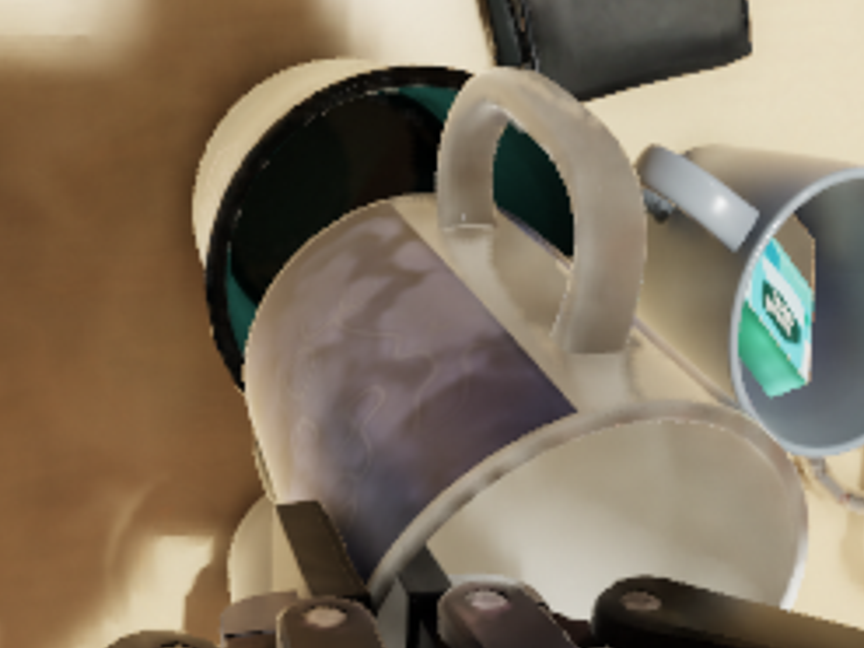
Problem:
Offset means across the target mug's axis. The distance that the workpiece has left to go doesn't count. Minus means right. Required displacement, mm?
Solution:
-9.7 mm
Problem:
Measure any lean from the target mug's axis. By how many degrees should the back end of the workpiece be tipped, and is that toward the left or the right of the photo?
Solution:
2.8°, toward the left.
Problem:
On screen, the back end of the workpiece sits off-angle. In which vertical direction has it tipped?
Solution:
Down
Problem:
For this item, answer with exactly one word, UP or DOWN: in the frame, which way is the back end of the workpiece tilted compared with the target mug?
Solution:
DOWN
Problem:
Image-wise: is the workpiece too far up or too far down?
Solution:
Too far down
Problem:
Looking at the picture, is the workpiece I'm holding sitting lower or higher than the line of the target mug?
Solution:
lower
